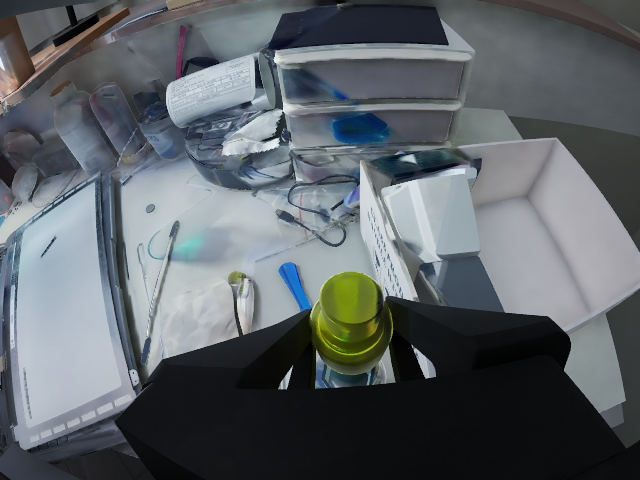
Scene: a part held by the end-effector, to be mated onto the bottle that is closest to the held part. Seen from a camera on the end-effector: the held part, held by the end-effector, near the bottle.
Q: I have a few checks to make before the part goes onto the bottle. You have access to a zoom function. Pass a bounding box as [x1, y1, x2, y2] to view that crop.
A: [280, 260, 450, 430]
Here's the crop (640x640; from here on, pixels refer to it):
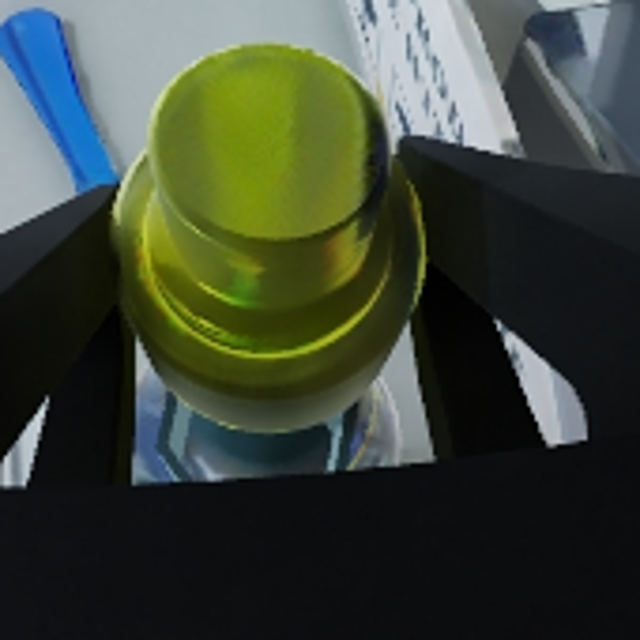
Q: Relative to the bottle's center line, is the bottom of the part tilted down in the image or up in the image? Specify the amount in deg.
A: up, 2°
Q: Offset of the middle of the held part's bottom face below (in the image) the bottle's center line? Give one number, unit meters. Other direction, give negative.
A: -0.0112
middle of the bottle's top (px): (258, 426)
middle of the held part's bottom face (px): (265, 301)
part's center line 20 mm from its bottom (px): (267, 253)
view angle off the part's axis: 13°
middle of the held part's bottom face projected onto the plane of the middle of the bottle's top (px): (264, 334)
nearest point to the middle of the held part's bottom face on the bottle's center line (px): (258, 404)
